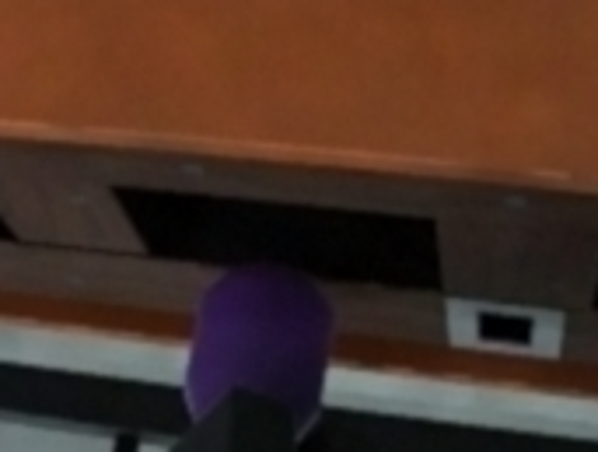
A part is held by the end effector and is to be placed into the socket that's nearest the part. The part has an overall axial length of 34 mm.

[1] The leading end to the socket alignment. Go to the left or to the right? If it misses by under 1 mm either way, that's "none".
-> none

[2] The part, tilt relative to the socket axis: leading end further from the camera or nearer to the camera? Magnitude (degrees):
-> 7 degrees further

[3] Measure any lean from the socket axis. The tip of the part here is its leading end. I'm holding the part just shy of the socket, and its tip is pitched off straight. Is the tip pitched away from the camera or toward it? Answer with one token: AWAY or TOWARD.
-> AWAY

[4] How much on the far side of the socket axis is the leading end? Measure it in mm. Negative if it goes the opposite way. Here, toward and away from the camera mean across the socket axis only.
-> 3

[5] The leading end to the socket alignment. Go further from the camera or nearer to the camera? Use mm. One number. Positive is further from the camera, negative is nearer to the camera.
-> -3

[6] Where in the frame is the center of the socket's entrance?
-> [278, 241]

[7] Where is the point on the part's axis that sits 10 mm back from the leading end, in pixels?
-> [258, 364]

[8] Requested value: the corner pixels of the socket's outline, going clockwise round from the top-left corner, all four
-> [96, 182], [437, 218], [445, 296], [144, 261]

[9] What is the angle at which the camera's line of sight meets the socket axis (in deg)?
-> 68

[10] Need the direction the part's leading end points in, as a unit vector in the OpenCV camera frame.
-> [0.20, -0.88, 0.43]

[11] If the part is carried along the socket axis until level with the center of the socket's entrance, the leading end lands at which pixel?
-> [280, 252]

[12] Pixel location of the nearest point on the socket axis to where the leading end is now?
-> [271, 274]

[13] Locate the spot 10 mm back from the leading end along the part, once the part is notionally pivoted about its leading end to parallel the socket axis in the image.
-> [257, 367]
